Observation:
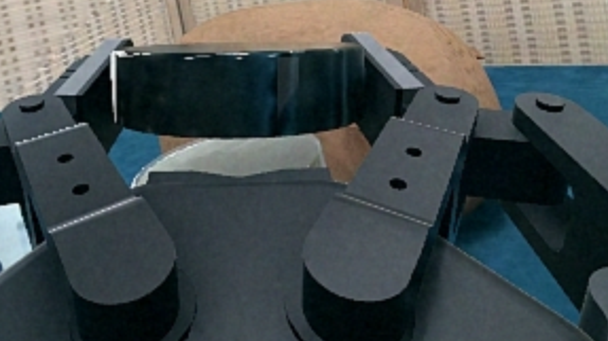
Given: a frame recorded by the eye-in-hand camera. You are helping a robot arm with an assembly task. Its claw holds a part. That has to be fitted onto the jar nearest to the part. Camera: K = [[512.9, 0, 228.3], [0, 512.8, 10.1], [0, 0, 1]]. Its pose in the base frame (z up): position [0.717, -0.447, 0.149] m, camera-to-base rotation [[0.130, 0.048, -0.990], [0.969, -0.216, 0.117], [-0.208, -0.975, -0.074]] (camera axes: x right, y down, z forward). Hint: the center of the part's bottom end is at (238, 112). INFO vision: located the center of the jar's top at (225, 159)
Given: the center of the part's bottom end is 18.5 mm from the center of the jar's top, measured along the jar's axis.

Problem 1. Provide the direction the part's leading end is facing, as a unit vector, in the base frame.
[0.08, -0.20, -0.98]
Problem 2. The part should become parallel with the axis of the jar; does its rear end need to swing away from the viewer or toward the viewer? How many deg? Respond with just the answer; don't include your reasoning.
5.4° toward
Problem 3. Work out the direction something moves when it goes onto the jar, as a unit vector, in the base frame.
[0.00, 0.00, -1.00]
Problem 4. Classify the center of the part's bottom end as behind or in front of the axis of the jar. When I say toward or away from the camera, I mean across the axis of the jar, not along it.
in front
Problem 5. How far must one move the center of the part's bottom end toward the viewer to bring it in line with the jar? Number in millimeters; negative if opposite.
-18.7
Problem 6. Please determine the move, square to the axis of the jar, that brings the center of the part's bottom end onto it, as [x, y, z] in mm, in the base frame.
[-19.1, -5.0, 0.0]
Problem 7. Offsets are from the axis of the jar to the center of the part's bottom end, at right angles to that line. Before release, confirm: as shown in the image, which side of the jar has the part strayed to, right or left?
Right
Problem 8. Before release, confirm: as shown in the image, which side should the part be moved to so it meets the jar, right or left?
Left
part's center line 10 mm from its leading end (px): (237, 73)
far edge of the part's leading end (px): (230, 95)
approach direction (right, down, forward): [0.21, 0.98, 0.07]
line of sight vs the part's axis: 80.4°
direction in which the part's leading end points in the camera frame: [0.02, 1.00, -0.03]
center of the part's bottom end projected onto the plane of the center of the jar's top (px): (253, 179)
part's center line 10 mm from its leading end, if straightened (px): (230, 75)
